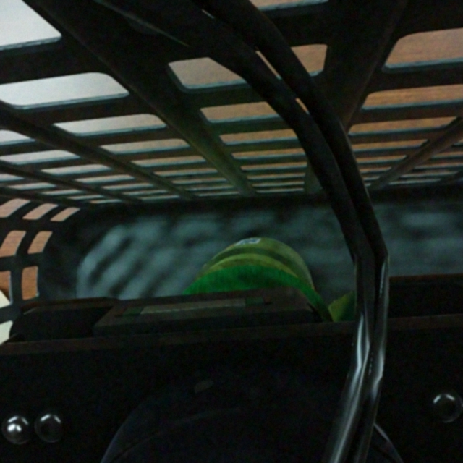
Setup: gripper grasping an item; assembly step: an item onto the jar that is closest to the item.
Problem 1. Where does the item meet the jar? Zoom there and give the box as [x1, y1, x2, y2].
[140, 183, 420, 463]
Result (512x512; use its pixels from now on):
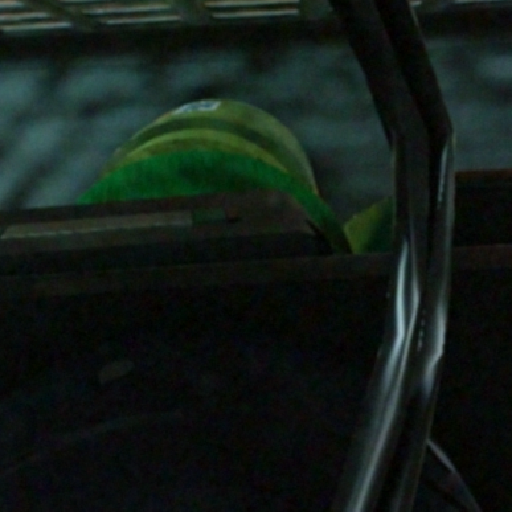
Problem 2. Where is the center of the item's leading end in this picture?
[198, 291]
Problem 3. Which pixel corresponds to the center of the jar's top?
[193, 257]
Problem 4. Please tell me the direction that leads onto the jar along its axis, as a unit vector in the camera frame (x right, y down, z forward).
[0.15, -0.06, 0.99]
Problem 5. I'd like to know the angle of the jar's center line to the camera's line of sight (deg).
18.2 degrees
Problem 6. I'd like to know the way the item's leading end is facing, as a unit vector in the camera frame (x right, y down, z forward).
[0.02, -0.35, 0.94]
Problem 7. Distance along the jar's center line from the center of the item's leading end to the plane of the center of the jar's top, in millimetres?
23.5 mm
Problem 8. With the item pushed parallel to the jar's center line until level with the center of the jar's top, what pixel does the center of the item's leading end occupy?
[208, 258]
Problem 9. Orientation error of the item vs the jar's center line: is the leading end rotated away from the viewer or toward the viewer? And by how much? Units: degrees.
Toward, 13.9 degrees
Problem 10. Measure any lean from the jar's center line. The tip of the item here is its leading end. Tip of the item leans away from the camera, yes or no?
No
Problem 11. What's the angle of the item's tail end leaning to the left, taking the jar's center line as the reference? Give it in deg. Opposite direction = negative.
-12.2
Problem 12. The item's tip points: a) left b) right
a
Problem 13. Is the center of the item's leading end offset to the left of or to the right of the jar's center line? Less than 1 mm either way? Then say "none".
Right
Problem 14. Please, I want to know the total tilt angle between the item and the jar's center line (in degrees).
18.4 degrees
